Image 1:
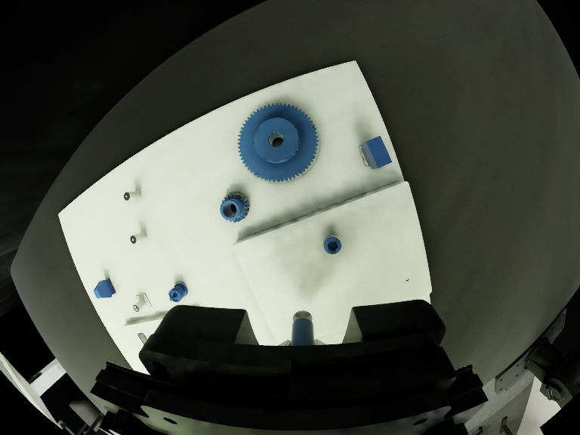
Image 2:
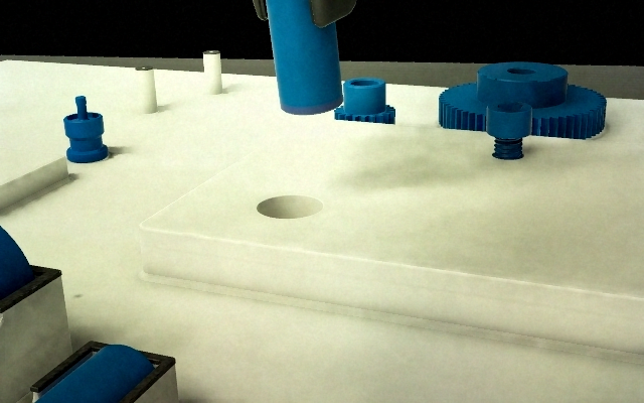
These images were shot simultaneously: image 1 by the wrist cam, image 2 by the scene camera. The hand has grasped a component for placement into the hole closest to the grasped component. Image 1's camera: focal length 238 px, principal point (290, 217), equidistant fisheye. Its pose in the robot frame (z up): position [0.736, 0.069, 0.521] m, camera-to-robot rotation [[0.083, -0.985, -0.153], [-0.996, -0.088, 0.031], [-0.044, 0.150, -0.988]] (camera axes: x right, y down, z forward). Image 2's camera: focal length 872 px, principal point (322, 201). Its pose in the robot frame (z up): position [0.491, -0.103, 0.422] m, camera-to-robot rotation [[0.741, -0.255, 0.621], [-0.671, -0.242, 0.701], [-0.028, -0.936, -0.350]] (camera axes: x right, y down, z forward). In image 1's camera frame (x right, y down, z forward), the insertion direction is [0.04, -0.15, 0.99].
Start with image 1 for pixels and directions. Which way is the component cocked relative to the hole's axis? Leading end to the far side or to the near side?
Near side
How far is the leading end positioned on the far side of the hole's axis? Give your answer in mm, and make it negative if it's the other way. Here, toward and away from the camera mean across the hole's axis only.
-9.4
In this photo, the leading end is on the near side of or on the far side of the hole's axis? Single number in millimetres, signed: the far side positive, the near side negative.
-9.4
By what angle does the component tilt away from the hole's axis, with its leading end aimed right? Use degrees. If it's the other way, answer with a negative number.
0.4
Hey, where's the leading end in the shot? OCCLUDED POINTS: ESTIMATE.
(302, 325)
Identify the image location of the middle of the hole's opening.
(302, 318)
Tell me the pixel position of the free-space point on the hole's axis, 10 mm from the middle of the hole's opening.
(302, 325)
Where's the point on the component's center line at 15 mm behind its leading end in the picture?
(302, 339)
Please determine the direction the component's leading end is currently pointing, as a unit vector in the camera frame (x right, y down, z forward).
[0.05, -0.26, 0.96]
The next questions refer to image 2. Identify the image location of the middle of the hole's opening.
(290, 206)
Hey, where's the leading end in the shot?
(312, 105)
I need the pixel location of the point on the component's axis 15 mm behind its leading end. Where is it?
(305, 46)
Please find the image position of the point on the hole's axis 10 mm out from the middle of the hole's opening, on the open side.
(288, 168)
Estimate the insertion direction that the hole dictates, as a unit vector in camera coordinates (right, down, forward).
[0.03, 0.94, 0.35]
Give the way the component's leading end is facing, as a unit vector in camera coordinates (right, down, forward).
[0.11, 0.90, 0.42]
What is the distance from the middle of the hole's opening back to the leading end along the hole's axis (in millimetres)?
24.3
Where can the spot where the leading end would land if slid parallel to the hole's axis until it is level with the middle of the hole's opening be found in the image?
(315, 195)
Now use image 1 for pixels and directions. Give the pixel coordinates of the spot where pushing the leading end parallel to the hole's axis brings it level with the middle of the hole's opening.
(302, 309)
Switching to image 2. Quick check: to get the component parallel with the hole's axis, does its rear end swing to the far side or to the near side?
Far side
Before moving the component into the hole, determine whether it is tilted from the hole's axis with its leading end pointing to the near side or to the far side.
Far side
